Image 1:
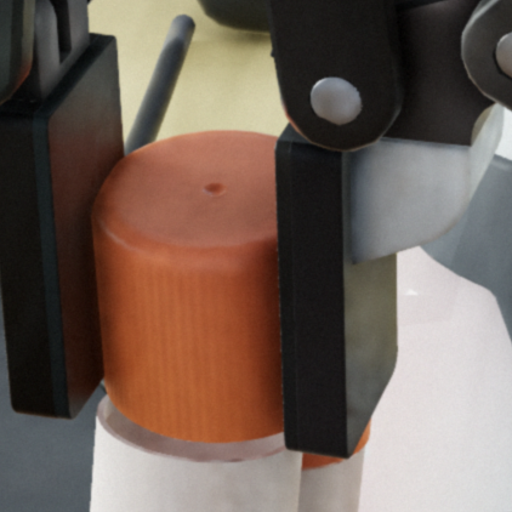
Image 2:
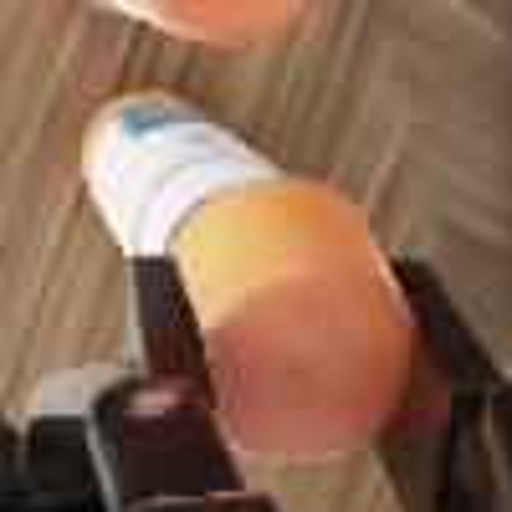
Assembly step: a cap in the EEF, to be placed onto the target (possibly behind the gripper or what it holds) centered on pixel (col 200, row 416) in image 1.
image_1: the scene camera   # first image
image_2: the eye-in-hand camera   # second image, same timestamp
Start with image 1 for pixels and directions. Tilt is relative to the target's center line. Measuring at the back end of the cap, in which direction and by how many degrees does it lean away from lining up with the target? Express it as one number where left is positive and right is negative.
+7°
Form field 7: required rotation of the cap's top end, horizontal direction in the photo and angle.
Right, 7°
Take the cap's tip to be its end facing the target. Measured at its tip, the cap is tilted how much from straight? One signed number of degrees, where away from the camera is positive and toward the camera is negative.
+12°
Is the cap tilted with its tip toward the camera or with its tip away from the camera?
It's tilted 12° with its tip away from the camera.
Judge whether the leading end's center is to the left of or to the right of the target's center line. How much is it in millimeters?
Right, 2 mm
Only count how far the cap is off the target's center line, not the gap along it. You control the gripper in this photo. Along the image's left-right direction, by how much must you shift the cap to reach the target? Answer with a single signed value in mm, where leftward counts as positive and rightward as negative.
+2 mm
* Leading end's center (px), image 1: (225, 372)
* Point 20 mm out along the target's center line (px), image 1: (214, 253)
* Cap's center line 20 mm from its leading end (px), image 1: (216, 223)
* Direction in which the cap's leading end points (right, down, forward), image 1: [0.08, 0.80, 0.60]
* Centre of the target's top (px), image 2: (245, 269)
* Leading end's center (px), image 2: (271, 272)
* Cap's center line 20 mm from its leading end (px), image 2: (297, 350)
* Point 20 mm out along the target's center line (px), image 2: (280, 307)
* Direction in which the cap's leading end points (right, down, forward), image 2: [-0.06, -0.49, 0.87]
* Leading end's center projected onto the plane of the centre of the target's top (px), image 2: (261, 263)
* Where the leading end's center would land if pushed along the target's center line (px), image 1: (221, 418)
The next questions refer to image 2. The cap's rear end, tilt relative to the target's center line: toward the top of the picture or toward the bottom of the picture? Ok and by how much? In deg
Down, 14°
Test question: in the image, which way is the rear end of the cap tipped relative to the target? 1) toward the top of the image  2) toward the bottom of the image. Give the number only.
2
